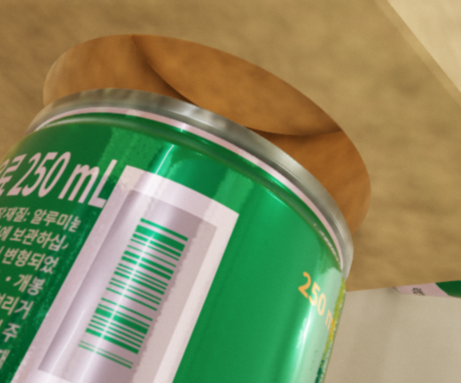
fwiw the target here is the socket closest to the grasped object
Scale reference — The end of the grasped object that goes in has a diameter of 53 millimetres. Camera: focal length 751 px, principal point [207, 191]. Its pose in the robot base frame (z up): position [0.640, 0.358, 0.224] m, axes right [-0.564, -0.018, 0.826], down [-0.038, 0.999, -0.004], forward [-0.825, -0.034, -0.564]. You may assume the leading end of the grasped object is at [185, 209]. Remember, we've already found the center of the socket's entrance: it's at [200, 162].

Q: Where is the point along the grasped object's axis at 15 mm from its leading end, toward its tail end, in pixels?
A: [145, 295]
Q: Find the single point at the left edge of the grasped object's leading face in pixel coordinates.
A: [28, 138]
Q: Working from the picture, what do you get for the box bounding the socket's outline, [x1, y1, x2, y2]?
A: [43, 34, 370, 256]
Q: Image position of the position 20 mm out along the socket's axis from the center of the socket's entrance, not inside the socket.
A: [153, 267]
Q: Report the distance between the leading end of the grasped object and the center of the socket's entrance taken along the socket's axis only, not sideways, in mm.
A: 11.5
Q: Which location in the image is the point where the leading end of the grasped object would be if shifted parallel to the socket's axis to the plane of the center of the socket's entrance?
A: [211, 149]
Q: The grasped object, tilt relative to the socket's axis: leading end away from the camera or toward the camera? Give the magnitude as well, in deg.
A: 1.2 degrees away
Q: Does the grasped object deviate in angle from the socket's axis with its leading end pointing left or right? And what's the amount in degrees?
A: 0.6 degrees right
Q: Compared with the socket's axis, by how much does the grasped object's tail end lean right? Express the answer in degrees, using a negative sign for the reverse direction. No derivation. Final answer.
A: -0.6
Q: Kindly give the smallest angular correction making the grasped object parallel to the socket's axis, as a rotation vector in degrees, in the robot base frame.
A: [0, 0, 1]
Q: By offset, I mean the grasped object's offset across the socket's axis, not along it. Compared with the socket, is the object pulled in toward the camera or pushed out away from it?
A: Pulled in
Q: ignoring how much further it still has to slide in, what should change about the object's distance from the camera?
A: make it farther
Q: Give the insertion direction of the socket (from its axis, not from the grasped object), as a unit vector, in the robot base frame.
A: [-0.58, -0.82, 0.00]
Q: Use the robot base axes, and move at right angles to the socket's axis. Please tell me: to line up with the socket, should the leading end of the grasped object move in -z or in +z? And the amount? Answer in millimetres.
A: 3.8 mm -z
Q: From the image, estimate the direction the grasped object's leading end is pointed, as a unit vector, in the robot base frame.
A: [-0.60, -0.80, -0.01]
